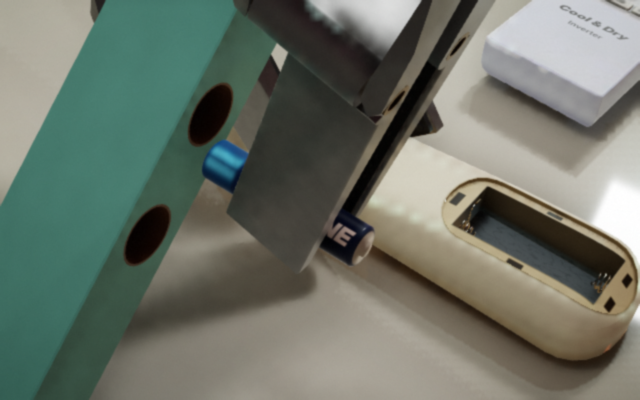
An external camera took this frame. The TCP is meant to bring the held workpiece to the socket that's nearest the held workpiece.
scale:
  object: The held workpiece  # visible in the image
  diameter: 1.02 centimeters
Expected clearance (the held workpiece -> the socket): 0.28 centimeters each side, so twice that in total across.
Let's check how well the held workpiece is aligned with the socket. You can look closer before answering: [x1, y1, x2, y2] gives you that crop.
[90, 40, 270, 220]
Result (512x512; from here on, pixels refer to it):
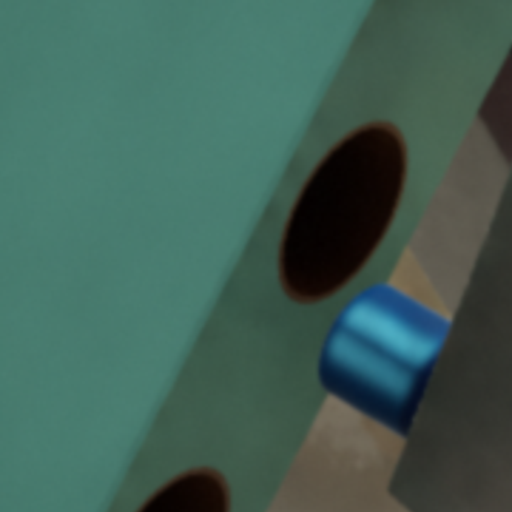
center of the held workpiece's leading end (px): (353, 335)
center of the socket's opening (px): (344, 213)
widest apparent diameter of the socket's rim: 187 px
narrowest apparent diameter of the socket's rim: 89 px
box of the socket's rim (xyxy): [283, 128, 402, 296]
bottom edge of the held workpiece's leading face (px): (321, 388)
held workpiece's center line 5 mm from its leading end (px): (399, 363)
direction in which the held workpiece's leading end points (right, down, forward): [-0.80, -0.48, 0.36]
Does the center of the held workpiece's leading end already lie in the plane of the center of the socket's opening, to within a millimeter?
no
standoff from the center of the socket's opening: 8.4 mm
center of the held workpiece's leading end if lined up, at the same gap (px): (421, 256)
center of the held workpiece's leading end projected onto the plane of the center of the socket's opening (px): (275, 290)
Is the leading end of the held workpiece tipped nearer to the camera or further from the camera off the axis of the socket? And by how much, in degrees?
0 deg
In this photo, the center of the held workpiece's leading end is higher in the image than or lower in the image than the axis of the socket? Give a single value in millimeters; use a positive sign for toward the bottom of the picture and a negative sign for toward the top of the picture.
+8.5
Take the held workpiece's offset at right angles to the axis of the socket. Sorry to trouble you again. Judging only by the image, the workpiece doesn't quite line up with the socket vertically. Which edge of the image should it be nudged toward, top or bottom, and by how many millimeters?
Top, 8.5 mm
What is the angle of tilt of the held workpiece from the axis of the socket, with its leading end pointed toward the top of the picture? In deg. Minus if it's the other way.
+1
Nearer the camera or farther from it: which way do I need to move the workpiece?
Farther from it.
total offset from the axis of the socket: 9.3 mm
